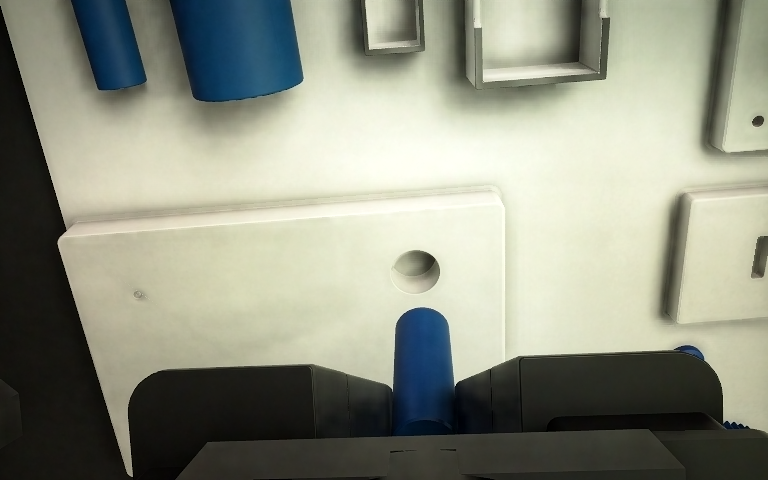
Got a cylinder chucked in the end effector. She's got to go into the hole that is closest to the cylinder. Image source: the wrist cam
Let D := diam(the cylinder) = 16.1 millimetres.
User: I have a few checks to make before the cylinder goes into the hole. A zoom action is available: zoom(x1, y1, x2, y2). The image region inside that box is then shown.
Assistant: zoom(250, 150, 560, 460)
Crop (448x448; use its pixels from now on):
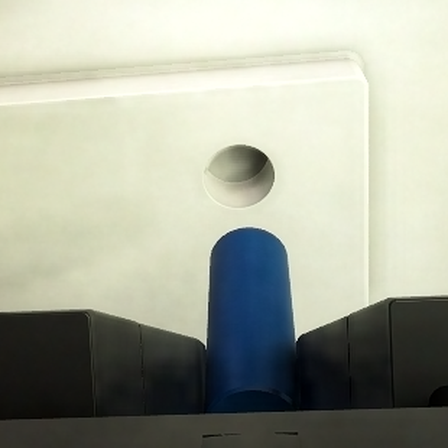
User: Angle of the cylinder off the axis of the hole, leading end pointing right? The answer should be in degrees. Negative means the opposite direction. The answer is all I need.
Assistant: 4
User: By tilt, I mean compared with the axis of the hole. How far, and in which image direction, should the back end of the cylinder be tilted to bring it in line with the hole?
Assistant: 4° to the right
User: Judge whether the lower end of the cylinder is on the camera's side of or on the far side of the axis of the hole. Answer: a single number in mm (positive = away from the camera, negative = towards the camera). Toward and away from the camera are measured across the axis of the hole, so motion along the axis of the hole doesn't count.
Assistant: 2.0
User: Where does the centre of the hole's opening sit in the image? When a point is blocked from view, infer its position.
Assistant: [238, 177]
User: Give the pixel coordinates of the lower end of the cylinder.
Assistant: [248, 259]
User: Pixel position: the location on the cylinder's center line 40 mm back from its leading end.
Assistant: [252, 389]
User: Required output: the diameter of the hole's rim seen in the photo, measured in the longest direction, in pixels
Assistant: 70 px
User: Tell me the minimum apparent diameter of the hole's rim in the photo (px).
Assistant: 63 px
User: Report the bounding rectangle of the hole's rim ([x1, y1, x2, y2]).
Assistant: [203, 145, 273, 208]
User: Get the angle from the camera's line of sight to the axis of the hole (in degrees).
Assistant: 27°
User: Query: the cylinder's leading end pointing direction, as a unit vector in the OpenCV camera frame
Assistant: [0.04, -0.43, 0.90]
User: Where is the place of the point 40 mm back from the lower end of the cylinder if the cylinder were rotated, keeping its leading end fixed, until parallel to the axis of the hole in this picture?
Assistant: [267, 385]
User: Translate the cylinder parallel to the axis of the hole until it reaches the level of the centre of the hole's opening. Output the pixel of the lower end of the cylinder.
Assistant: [237, 185]
